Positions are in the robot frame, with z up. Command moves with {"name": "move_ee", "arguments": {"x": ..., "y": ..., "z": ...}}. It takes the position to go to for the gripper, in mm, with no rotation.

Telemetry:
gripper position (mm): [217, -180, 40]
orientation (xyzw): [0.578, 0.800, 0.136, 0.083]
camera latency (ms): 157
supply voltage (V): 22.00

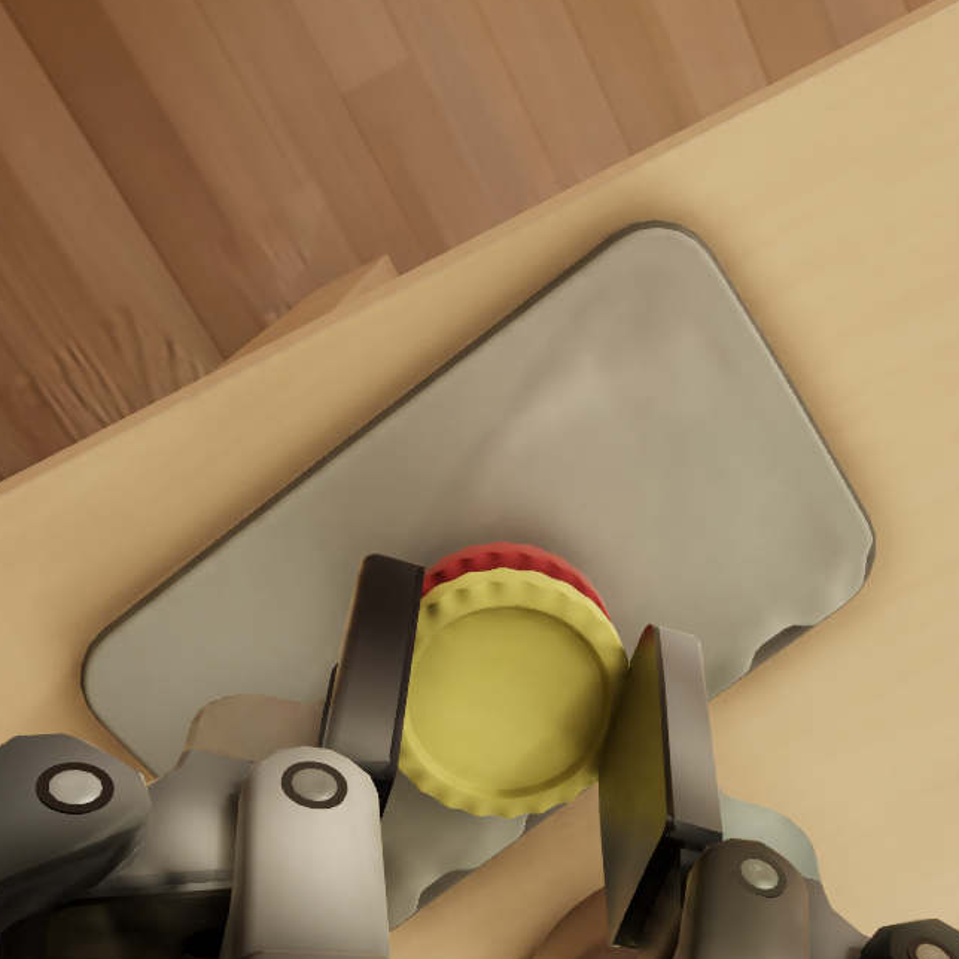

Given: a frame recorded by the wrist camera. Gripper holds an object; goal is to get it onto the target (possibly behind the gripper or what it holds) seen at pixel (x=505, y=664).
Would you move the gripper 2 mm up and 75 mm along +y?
{"name": "move_ee", "arguments": {"x": 217, "y": -105, "z": 42}}
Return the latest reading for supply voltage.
22.00 V
